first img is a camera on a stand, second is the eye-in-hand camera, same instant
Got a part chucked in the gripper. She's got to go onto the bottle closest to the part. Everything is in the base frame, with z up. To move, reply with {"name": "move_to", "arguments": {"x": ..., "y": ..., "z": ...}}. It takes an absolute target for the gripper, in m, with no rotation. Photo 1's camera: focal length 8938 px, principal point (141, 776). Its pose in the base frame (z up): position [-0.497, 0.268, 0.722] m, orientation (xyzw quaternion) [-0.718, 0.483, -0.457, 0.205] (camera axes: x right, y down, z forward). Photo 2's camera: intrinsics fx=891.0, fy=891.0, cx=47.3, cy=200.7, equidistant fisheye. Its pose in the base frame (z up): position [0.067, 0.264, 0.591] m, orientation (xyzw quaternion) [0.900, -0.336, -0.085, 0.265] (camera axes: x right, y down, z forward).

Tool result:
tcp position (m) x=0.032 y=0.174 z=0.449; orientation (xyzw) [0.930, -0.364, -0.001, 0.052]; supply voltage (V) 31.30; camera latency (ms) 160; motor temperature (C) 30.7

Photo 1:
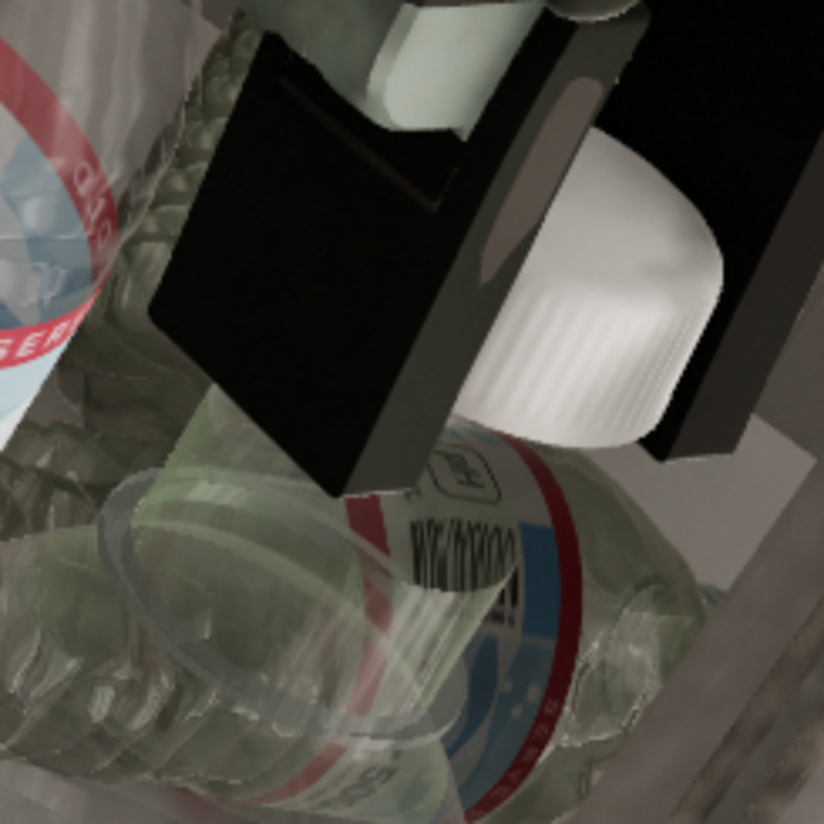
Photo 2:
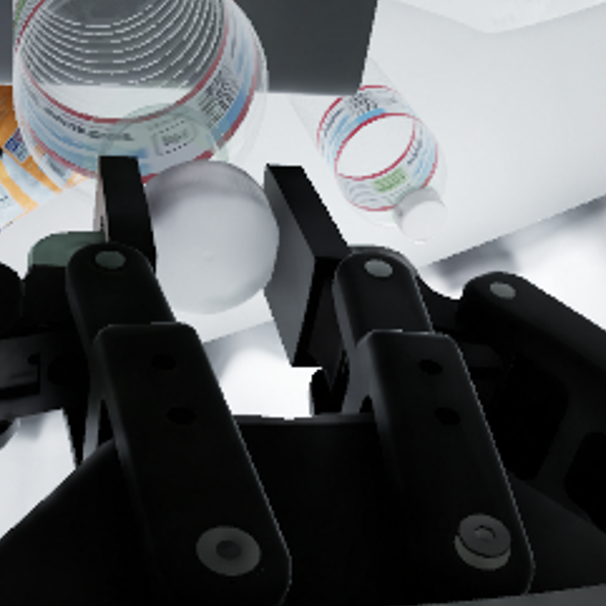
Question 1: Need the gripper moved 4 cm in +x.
{"name": "move_to", "arguments": {"x": 0.072, "y": 0.174, "z": 0.449}}

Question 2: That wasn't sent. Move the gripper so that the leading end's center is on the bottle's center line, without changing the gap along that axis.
{"name": "move_to", "arguments": {"x": 0.029, "y": 0.176, "z": 0.449}}
